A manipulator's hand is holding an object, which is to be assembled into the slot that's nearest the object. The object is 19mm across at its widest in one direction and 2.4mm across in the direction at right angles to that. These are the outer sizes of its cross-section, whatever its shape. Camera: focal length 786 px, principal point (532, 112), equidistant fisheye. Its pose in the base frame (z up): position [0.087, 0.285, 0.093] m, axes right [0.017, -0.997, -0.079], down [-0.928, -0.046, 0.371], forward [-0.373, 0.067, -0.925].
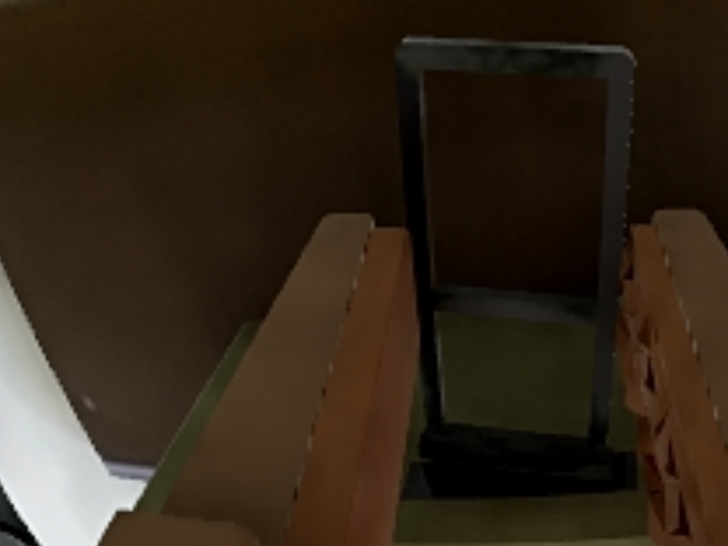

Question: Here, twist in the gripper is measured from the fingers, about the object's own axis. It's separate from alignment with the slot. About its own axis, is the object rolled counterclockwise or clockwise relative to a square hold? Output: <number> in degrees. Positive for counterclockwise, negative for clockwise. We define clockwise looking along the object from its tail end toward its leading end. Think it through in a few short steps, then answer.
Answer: Across its leading end, its midline runs from (422, 450) to (611, 471)
Square in the fingers, that would run from (419, 461) to (611, 459)
So it's rolled about 10° clockwise
So: -10

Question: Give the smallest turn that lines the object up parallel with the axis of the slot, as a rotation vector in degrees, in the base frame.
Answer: [0, 1, 10]

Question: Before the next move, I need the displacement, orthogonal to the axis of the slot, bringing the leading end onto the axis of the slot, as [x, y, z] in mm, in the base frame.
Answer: [0.0, 0.1, -0.1]

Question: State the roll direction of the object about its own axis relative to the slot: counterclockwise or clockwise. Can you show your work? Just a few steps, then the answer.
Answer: Across its leading end, its midline runs from (422, 450) to (611, 471)
Matched to the slot, that would run from (421, 454) to (612, 467)
So it's rolled about 4° clockwise
So: clockwise

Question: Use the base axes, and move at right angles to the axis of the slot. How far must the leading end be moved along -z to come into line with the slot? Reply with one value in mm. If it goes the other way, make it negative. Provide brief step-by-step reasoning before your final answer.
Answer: Move right ≈ -0.1 mm, along [0.17, -0.94, -0.28]
Move to the far side ≈ 0.1 mm, along [-0.05, 0.27, -0.96]
z: -0.1 × -0.28 + 0.1 × -0.96 = -0.1 mm
So: 0.1

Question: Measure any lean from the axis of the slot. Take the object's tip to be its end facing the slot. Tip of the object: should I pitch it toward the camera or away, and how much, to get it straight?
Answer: Toward, 4°

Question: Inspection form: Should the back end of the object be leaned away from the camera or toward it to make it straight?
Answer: The back end should be leaned 4° away from the camera.

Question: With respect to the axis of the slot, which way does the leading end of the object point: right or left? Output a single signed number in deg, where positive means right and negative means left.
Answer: -9

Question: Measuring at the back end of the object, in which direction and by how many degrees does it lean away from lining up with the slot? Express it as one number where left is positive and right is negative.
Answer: -9°

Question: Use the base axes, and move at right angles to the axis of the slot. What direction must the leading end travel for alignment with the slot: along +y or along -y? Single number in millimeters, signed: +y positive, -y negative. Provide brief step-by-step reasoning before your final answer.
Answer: Move right ≈ -0.1 mm, along [0.17, -0.94, -0.28]
Move to the far side ≈ 0.1 mm, along [-0.05, 0.27, -0.96]
y: -0.1 × -0.94 + 0.1 × 0.27 = 0.1 mm
So: 0.1

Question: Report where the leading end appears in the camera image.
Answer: (515, 462)

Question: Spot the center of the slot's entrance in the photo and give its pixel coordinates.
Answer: (518, 477)

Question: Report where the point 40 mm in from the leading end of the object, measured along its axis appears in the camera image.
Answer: (511, 79)

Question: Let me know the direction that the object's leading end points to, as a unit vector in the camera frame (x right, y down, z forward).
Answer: [0.00, 0.92, 0.39]

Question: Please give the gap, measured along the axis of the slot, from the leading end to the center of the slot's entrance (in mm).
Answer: 2.4 mm

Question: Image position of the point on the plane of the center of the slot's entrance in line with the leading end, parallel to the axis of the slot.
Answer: (519, 478)

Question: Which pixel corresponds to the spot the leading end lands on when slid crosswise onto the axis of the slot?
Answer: (514, 462)
